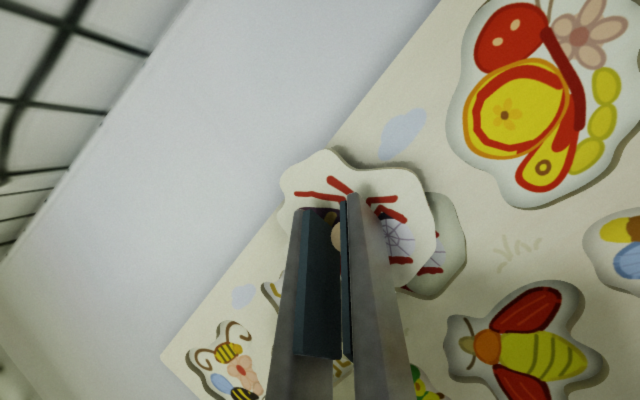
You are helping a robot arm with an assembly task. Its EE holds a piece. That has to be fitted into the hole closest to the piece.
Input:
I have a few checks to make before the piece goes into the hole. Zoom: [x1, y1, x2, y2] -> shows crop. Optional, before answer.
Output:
[190, 50, 540, 400]
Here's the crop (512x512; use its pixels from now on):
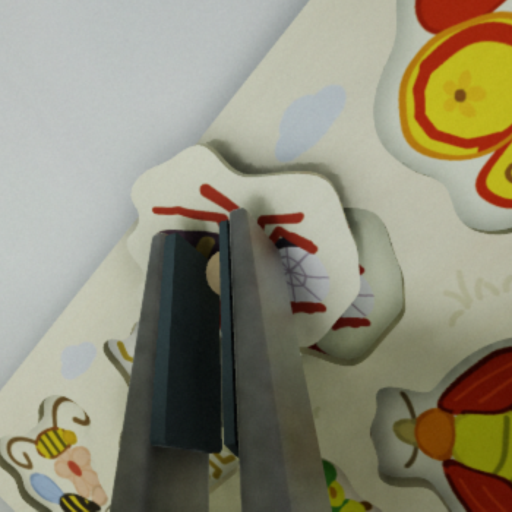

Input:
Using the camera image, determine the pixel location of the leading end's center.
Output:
x=230, y=255

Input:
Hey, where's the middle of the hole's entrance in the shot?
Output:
x=281, y=284

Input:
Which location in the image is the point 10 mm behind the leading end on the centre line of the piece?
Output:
x=220, y=271

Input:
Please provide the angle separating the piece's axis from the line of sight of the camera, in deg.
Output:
28

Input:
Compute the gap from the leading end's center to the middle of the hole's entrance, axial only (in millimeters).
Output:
8.9

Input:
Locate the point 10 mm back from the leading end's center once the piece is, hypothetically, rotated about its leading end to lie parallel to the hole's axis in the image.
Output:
x=222, y=269

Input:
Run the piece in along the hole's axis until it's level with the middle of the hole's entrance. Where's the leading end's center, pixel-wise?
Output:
x=237, y=245

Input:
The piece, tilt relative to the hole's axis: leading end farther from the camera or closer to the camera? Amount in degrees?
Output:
4° closer

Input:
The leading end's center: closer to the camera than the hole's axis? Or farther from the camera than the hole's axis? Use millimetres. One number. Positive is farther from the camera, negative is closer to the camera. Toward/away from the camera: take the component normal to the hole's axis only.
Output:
-6.3

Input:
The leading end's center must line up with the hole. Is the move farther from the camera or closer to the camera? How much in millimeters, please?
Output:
6.3 mm farther

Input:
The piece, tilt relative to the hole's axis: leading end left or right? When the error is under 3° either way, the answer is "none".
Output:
none
